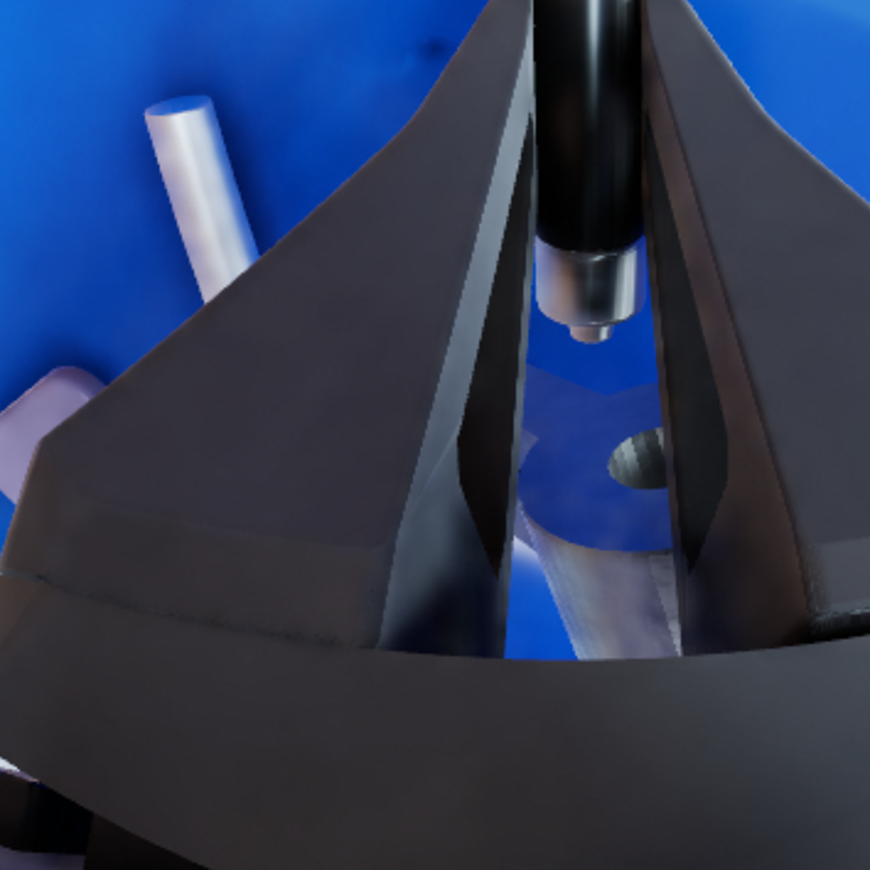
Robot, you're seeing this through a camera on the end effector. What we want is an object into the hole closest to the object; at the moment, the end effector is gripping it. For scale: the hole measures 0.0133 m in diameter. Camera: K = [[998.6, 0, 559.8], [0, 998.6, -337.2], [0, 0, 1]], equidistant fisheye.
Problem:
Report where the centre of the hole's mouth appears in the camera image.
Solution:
(661, 456)
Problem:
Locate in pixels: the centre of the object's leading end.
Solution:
(591, 334)
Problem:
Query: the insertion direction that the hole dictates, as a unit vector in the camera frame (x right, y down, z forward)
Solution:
[0.22, 0.97, -0.13]
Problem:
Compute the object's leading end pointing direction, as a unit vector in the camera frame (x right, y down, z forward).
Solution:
[0.02, 0.99, -0.14]
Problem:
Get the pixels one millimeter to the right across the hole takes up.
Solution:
8.1
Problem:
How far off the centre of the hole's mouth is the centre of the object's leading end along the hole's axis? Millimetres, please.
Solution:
22.1 mm
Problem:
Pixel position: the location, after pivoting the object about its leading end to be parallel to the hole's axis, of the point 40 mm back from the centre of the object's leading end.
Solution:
(510, 22)
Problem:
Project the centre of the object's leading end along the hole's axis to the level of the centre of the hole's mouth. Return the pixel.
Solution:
(630, 469)
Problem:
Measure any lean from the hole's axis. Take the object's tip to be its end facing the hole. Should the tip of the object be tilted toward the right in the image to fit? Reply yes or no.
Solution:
yes
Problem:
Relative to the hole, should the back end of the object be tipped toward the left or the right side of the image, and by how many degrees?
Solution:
Toward the left side, 12 degrees
